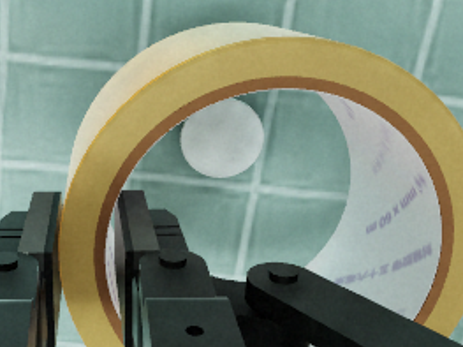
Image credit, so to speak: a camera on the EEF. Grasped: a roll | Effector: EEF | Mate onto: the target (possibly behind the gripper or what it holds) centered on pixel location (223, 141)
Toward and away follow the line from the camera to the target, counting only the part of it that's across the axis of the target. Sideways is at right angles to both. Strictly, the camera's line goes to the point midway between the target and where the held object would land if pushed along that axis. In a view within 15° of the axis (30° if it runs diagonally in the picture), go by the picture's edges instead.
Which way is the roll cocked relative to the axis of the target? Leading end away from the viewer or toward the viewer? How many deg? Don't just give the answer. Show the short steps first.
Leading end at (226, 185)
50 mm back along its center line: (268, 249)
If it were straight, that would be at (259, 266)
The difference has a component of 12.9 px toward the viewer
At about 3.86 px/mm, that's 12.9 / 3.86 = 3.3 mm
Its back end leans asin(3.3 / 50) = 4° that way, so its leading end points away from the viewer
Final answer: 4° away
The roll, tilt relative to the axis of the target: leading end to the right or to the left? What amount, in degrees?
4° left
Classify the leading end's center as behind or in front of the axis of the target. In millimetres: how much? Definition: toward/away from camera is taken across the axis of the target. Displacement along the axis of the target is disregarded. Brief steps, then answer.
Leading end at (226, 185), target at (223, 141)
Gap along the axis ≈ 34.2 mm
Pushed straight on, it lands at (212, 148)
Its miss has a component of 2.4 px away from the viewer
Scale that way ≈ 2.72 px/mm
Offset = 2.4 / 2.72 = 0.9 mm
Final answer: 0.9 mm behind
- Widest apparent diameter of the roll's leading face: 321 px
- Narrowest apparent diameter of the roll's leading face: 298 px
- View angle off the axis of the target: 20°
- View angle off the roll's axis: 20°
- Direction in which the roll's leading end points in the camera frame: [0.00, -0.29, 0.96]
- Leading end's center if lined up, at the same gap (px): (239, 177)
